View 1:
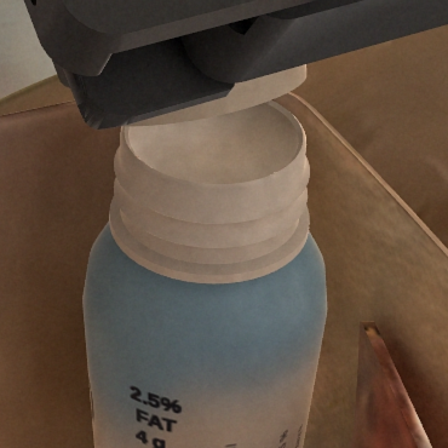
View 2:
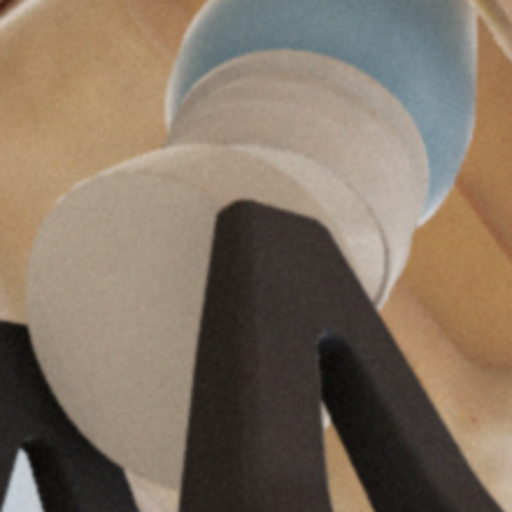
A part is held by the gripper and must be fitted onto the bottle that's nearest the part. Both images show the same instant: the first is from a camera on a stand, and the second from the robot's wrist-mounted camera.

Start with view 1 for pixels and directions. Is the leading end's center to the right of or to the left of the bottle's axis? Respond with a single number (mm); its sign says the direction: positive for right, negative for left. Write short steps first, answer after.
Leading end at (196, 92), bottle at (214, 133)
Gap along the axis ≈ 9.0 mm
Pushed straight on, it lands at (194, 134)
Its miss has a component of 19.5 px left
Scale that way ≈ 5.41 px/mm
Offset = 19.5 / 5.41 = 3.6 mm
Answer: -3.6
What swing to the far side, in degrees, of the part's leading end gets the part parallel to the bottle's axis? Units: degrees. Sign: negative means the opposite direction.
18
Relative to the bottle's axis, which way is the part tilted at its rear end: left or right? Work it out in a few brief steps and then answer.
Leading end at (196, 92)
10 mm back along its center line: (186, 38)
If it were straight, that would be at (198, 44)
The difference has a component of 12.6 px left
At about 5.62 px/mm, that's 12.6 / 5.62 = 2.2 mm
Its rear end leans asin(2.2 / 10) = 13° that way, so its leading end points right
Answer: left
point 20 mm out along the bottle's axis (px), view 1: (218, 38)
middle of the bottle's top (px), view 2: (263, 253)
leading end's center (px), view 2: (218, 301)
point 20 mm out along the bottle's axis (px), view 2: (220, 355)
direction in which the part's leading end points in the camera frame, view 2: [0.58, -0.13, 0.80]
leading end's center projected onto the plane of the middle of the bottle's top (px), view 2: (237, 258)
